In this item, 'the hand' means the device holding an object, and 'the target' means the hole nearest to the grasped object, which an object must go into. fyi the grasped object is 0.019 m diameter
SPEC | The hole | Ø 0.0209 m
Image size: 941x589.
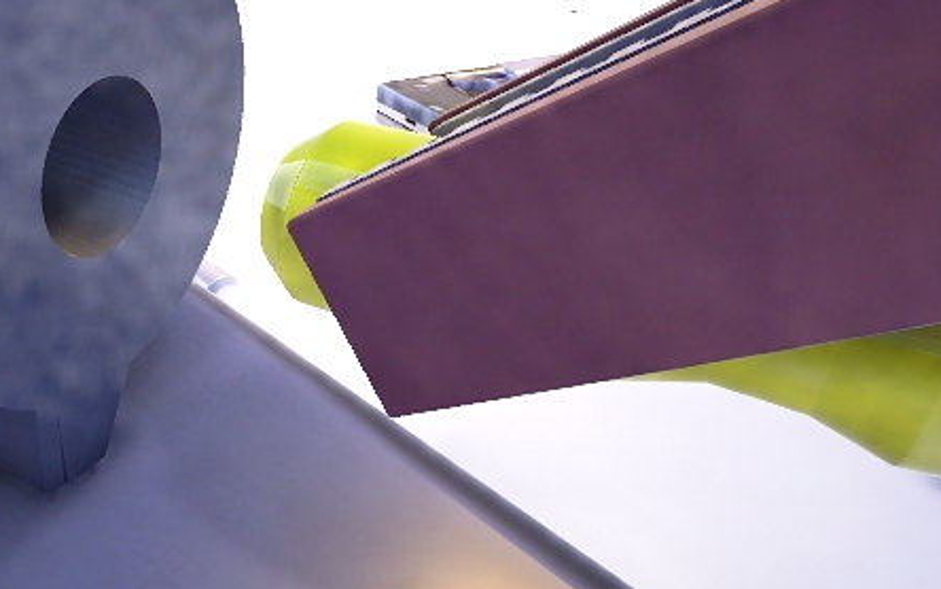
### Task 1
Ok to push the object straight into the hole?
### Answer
No. Tilt the object's back end 2° toward the bottom of the picture and 2° to the far side, pivoting on its leading end. Move the object 2 mm toward the bottom of the picture and 4 mm to the near side. Then guide it straight in.
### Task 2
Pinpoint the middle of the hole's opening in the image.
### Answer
(105, 169)
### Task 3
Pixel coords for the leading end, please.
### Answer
(292, 204)
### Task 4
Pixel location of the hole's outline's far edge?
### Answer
(154, 184)
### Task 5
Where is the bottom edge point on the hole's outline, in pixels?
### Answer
(79, 258)
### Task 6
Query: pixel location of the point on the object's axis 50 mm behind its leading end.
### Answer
(886, 359)
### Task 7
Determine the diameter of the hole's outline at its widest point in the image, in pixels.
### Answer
188 px
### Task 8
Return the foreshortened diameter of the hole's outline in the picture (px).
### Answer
112 px
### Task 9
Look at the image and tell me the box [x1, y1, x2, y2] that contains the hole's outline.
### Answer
[41, 75, 161, 258]
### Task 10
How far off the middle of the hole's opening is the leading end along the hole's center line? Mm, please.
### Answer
21 mm
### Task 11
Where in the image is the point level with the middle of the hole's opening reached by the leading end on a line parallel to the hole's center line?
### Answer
(131, 155)
